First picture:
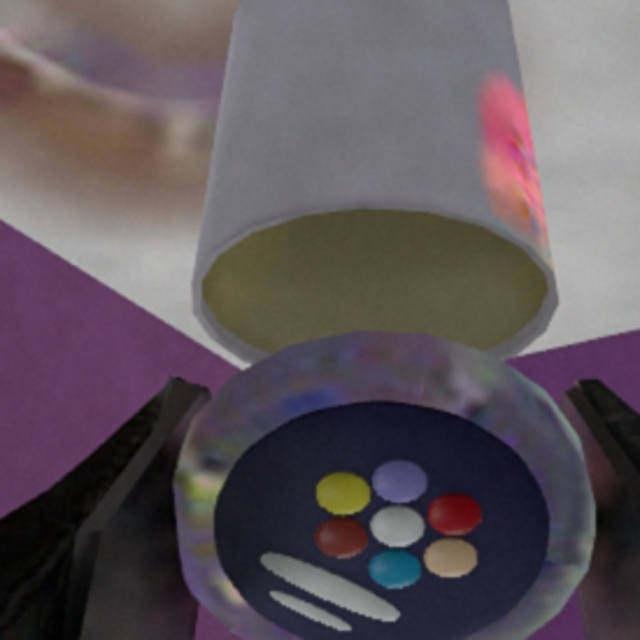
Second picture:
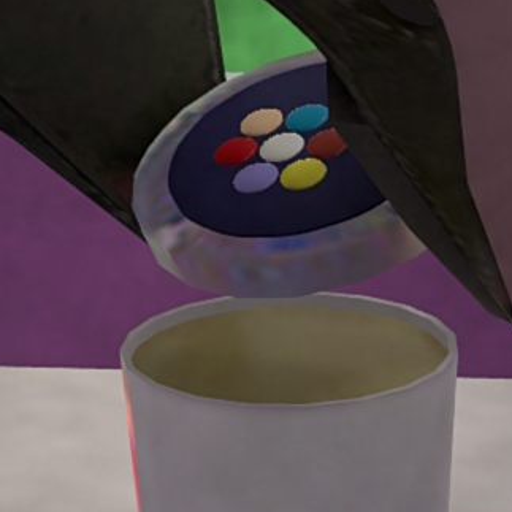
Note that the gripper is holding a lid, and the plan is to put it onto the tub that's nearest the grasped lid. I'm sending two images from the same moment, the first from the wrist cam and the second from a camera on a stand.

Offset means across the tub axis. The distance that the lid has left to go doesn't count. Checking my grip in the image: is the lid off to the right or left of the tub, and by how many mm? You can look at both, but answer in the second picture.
Right, 4.1 mm
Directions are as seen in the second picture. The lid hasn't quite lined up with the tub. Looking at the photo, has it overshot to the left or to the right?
It has overshot to the right.
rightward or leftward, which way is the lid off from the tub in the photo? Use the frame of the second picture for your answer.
rightward
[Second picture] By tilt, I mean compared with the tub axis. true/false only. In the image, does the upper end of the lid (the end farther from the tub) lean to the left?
true
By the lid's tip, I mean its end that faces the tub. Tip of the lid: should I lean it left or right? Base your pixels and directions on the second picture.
Left.
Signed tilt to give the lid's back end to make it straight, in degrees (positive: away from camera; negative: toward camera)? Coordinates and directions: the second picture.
+23°
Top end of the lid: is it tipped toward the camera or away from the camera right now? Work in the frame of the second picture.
toward
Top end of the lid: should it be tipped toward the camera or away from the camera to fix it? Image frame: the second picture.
away
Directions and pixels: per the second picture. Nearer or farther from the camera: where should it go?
nearer
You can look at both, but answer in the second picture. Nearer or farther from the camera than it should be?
farther
